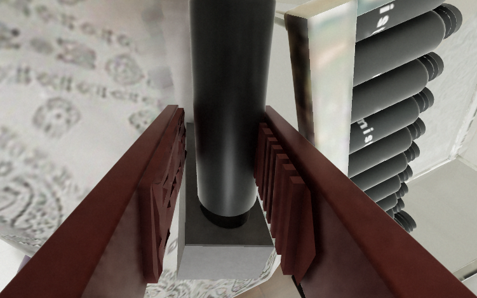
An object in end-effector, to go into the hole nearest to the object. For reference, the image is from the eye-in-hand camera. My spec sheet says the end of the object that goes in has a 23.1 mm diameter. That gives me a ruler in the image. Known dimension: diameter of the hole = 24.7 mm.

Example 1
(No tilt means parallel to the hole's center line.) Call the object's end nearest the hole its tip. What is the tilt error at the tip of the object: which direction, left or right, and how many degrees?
Right, 12°

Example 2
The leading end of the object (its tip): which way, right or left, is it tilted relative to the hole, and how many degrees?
Right, 12°

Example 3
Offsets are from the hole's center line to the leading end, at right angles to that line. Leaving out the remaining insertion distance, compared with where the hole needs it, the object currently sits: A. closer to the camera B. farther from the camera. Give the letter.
A

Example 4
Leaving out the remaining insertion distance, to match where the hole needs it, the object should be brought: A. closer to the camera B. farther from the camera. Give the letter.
B
